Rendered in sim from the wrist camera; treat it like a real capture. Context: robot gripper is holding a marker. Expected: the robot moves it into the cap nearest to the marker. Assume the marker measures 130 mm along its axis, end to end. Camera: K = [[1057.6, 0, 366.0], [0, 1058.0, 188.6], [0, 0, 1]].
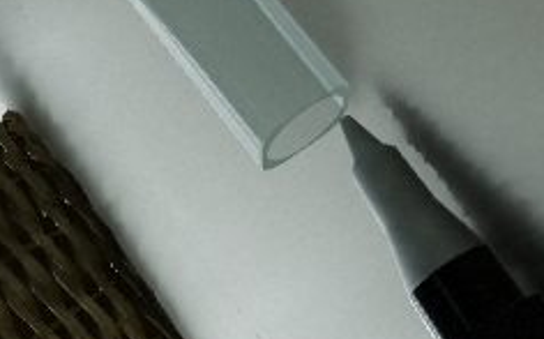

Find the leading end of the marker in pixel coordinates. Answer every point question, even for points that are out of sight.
x=342, y=115
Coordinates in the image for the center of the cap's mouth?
x=305, y=128
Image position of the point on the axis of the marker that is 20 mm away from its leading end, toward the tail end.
x=465, y=295
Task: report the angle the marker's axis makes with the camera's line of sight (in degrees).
71°
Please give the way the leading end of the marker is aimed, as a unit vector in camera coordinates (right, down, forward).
[-0.54, -0.80, 0.27]
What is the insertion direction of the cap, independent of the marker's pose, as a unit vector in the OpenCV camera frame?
[-0.61, -0.75, 0.23]
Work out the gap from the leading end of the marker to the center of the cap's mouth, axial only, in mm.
2 mm
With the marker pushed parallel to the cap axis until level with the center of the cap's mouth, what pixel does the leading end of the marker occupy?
x=330, y=101
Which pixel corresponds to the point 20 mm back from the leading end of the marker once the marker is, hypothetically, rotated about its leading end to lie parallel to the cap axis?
x=481, y=284
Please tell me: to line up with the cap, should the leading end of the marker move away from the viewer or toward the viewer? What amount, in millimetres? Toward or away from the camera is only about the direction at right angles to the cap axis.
away, 2 mm
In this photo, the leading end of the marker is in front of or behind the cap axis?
in front
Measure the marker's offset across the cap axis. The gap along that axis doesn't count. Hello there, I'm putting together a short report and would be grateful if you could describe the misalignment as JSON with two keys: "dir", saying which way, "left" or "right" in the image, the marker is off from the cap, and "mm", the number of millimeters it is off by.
{"dir": "right", "mm": 3}
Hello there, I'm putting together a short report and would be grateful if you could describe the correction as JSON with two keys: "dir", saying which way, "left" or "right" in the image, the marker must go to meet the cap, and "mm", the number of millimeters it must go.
{"dir": "left", "mm": 3}
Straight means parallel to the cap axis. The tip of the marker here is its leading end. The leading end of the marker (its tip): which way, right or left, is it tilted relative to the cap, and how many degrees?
Right, 5°
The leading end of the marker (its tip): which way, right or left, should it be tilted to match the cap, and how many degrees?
Left, 5°
